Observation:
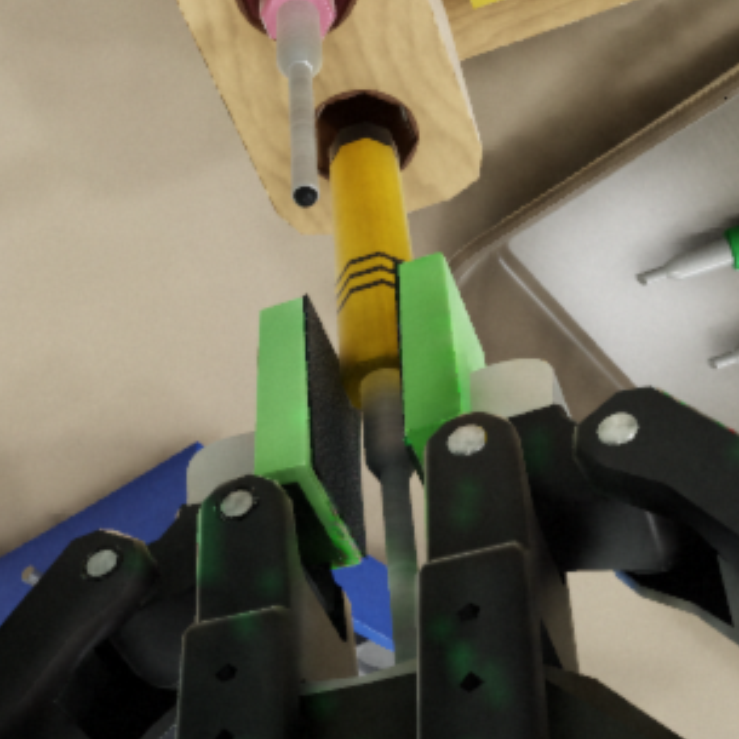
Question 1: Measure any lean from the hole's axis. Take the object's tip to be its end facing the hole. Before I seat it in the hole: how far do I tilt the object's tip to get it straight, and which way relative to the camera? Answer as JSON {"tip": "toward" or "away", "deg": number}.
{"tip": "toward", "deg": 4}
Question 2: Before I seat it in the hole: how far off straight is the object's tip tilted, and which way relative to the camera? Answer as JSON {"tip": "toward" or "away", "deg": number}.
{"tip": "away", "deg": 4}
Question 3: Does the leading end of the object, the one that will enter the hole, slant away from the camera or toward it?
away
